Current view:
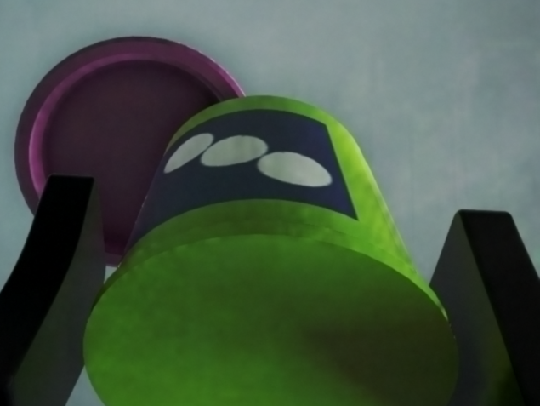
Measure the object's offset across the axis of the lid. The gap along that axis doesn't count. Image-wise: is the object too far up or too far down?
Too far down
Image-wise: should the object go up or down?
Up
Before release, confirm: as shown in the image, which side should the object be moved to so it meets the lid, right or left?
Left
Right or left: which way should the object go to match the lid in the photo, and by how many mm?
Left, 25.8 mm
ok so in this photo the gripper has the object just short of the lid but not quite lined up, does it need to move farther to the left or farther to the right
farther to the left
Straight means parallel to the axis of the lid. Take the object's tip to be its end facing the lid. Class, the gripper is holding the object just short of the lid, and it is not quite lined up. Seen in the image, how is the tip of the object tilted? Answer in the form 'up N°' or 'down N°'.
up 20°
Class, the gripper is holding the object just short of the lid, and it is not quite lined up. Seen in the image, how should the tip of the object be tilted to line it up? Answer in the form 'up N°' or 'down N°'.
down 20°
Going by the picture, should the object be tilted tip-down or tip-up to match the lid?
tip-down
